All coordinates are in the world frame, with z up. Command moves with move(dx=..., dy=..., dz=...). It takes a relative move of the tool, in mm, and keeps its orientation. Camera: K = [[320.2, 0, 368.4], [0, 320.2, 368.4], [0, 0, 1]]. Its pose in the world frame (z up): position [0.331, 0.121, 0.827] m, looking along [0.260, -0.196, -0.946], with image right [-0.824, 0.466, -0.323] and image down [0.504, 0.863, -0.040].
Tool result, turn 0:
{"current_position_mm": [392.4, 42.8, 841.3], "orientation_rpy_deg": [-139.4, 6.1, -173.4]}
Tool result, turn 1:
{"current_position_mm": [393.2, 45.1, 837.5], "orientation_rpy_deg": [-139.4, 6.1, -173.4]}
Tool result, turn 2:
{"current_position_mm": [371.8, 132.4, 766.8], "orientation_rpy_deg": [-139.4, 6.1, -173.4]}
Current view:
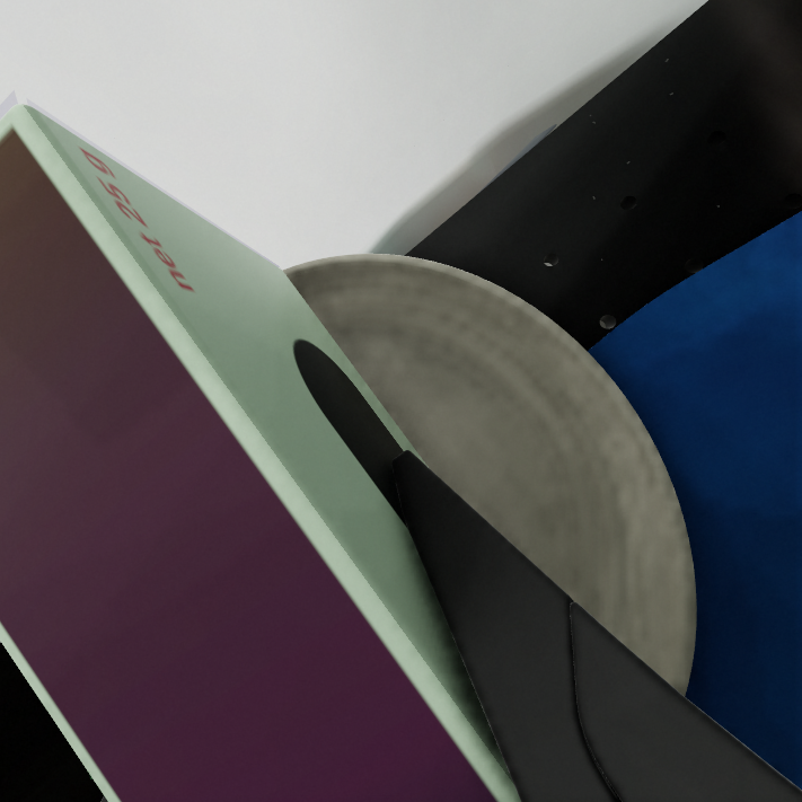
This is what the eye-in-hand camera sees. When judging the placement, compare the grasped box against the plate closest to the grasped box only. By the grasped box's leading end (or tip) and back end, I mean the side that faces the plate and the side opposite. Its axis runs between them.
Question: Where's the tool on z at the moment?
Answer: 766.8
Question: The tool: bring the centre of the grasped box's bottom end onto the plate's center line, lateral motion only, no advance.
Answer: move(dx=25.6, dy=17.5, dz=0.0)
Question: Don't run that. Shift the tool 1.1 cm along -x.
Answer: move(dx=-11.0, dy=0.0, dz=0.0)
